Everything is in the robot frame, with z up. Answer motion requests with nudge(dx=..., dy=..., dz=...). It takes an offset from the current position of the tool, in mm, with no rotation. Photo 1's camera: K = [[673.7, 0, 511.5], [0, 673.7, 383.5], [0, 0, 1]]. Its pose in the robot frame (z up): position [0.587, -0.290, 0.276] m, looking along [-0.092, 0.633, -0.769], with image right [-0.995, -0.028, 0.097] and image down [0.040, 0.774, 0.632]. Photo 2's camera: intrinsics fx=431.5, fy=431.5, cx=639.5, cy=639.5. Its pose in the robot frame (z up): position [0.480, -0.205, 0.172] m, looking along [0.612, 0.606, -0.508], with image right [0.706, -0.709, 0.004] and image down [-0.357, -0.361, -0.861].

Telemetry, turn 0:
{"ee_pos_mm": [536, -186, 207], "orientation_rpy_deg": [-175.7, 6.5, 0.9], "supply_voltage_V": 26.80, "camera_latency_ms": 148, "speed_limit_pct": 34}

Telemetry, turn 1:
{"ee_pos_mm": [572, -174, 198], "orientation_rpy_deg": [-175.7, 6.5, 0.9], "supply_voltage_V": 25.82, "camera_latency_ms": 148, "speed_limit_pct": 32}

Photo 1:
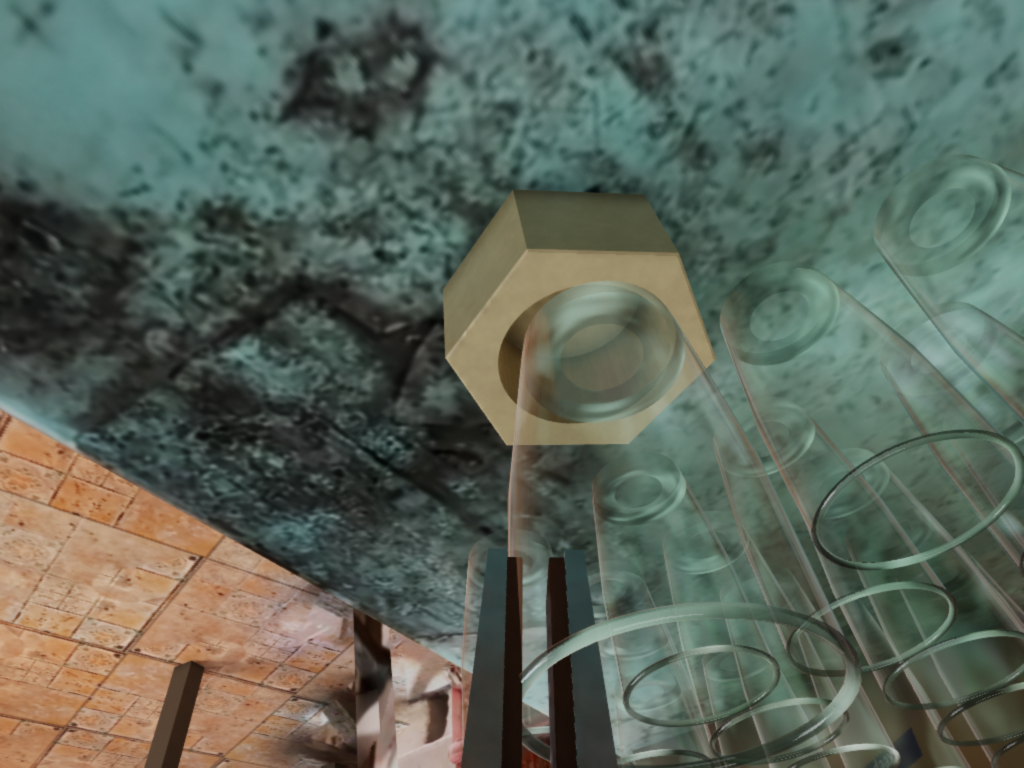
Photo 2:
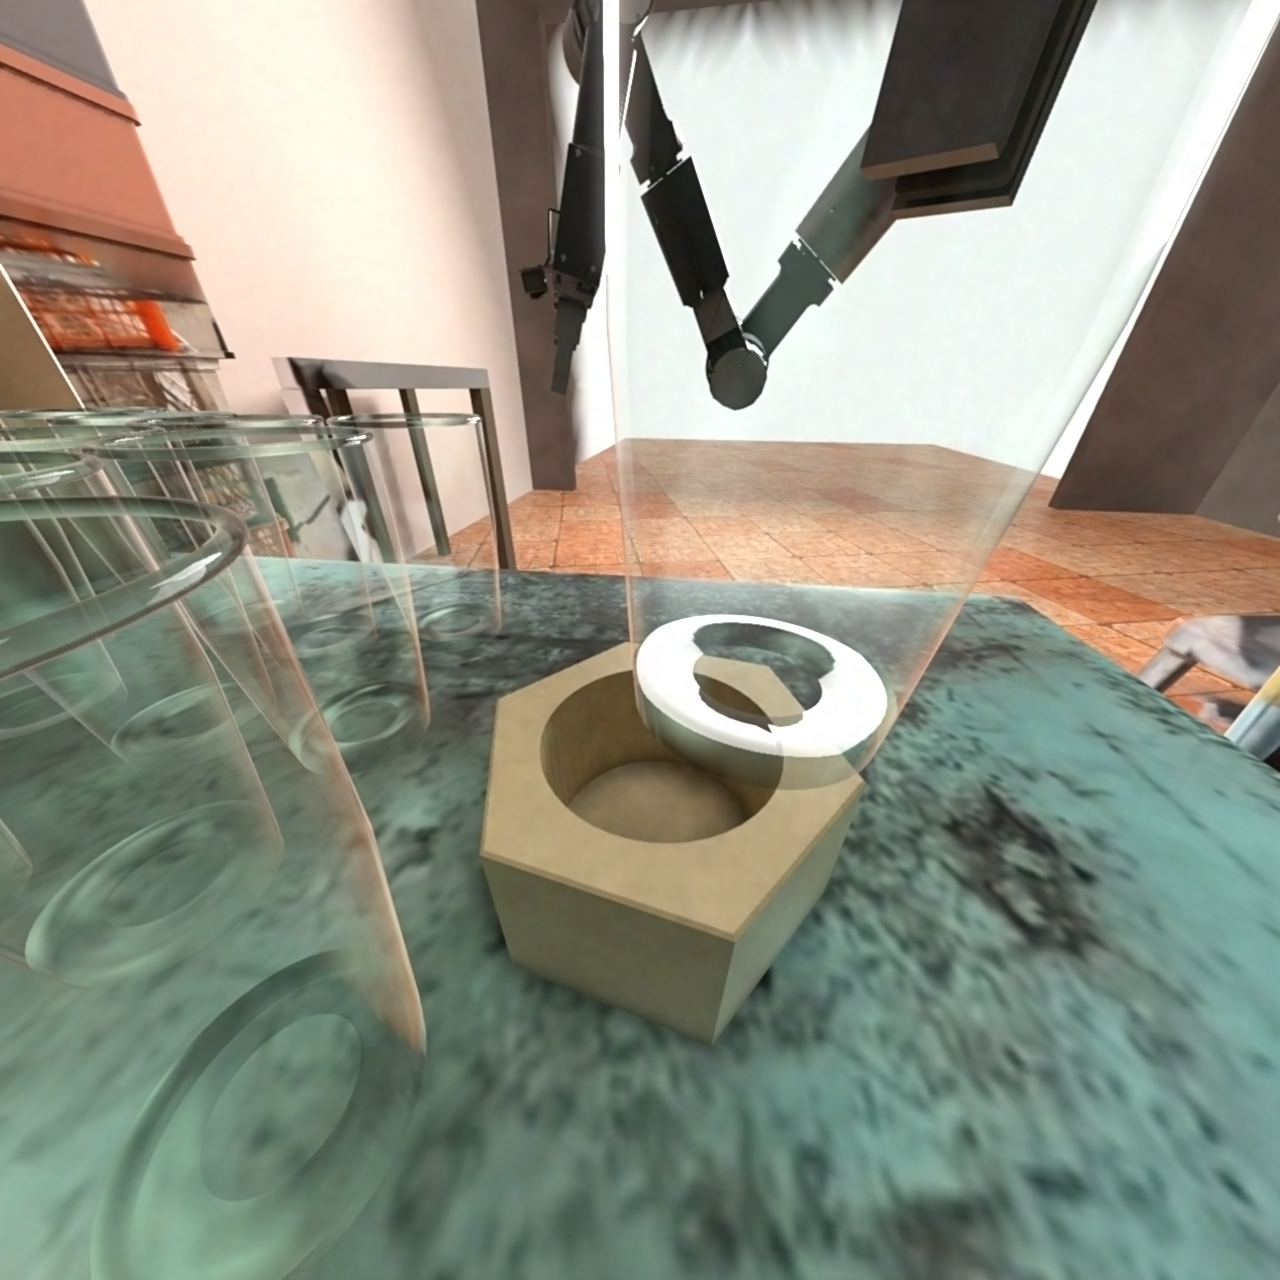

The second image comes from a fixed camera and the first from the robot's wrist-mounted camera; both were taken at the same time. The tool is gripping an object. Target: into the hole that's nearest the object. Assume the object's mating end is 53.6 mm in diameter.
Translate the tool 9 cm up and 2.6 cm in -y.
nudge(dx=0, dy=-26, dz=90)
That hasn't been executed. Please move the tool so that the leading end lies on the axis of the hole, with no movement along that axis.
nudge(dx=-2, dy=22, dz=0)
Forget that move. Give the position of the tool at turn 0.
[536, -186, 207]
